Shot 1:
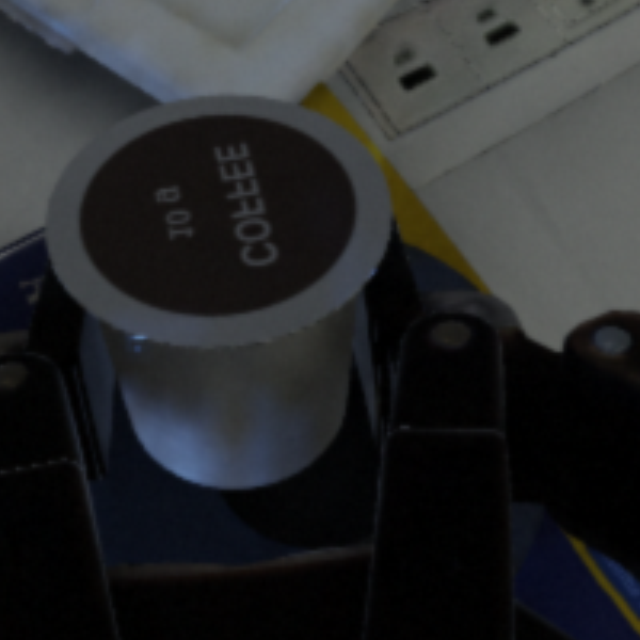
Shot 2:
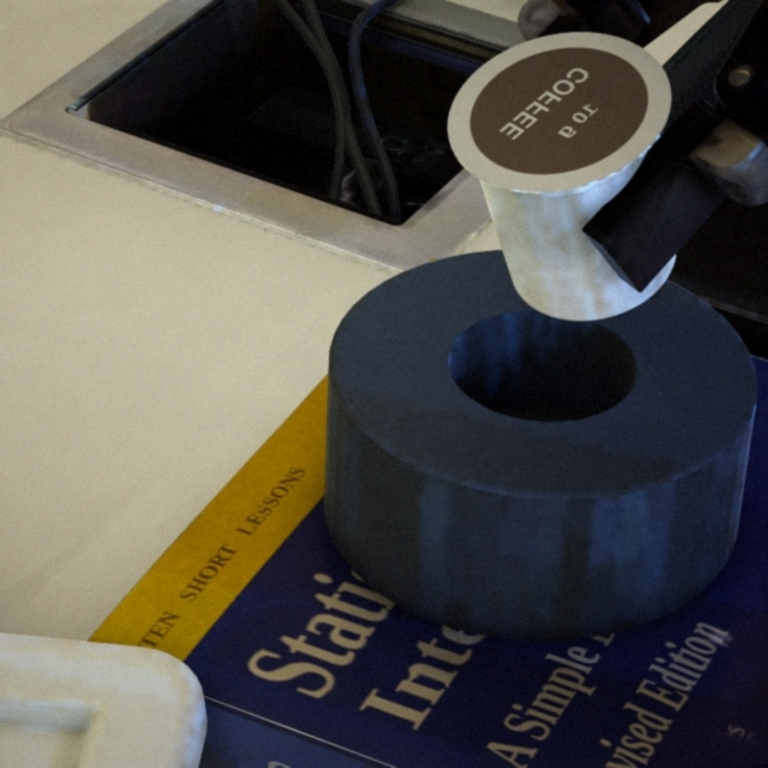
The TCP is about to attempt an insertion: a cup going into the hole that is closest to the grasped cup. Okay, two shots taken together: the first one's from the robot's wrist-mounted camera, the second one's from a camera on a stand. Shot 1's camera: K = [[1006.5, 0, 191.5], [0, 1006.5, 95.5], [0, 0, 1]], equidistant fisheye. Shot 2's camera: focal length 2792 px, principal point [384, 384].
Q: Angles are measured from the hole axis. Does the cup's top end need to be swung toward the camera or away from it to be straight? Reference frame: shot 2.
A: The top end needs to be swung away from the camera.

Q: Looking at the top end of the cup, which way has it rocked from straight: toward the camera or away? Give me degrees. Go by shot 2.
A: Toward the camera, 14°

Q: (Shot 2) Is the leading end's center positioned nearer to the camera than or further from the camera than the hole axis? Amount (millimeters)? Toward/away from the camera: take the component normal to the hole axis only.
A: Nearer, 12.4 mm

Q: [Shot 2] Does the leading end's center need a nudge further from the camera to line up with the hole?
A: Yes
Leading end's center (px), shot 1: [237, 396]
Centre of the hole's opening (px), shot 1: [315, 442]
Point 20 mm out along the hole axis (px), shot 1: [321, 420]
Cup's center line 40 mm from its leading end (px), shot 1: [220, 239]
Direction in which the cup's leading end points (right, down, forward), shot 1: [0.09, 0.77, 0.63]
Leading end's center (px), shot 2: [593, 260]
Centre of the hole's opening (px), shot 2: [543, 364]
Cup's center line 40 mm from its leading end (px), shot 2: [564, 132]
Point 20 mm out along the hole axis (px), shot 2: [549, 294]
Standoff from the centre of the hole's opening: 38.3 mm
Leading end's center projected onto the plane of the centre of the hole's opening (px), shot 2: [580, 399]
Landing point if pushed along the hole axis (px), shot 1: [240, 443]
